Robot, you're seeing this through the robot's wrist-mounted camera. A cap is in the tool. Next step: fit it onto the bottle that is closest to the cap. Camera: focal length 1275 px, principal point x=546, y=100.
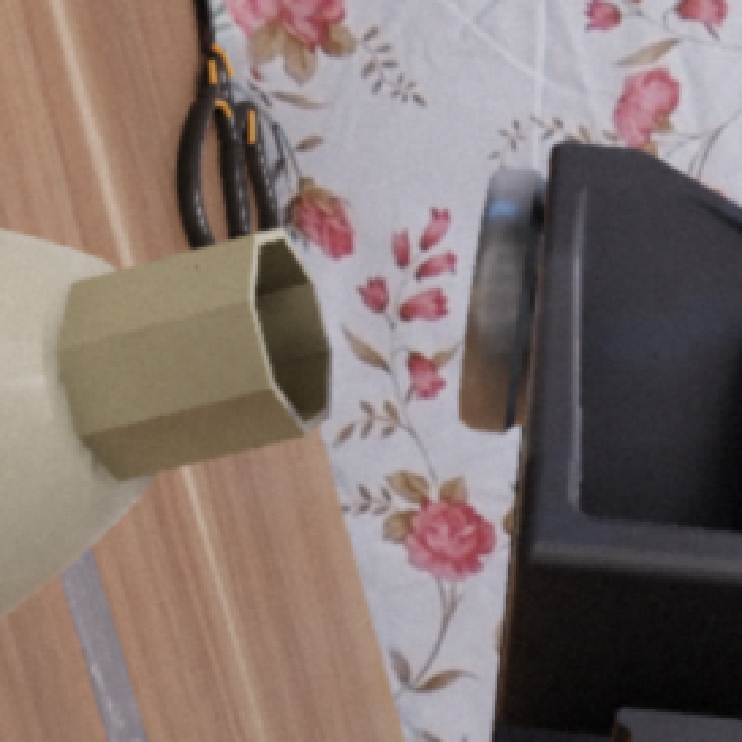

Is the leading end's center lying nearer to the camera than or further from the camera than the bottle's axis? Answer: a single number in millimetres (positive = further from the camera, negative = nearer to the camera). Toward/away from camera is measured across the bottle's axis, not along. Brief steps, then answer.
Leading end at x=476, y=294, bottle at x=293, y=328
Gap along the axis ≈ 24.4 mm
Pushed straight on, it lands at x=296, y=340
Its miss has a component of 0.3 px nearer to the camera
Scale that way ≈ 2.6 px/mm
Offset = 0.3 / 2.6 = 0.1 mm
So: -0.1
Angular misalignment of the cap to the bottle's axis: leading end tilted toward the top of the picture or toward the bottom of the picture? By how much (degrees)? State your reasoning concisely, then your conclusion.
Leading end at x=476, y=294
10 mm back along its center line: x=554, y=304
If it were straight, that would be at x=551, y=274
The difference has a component of 29.2 px toward the bottom of the picture
At about 7.96 px/mm, that's 29.2 / 7.96 = 3.7 mm
Its rear end leans asin(3.7 / 10) = 22° that way, so its leading end points toward the top of the picture
So: up, 22°
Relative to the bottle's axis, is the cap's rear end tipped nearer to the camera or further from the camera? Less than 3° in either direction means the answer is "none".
further
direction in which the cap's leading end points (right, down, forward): [-0.99, -0.12, 0.02]
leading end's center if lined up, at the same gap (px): x=473, y=281
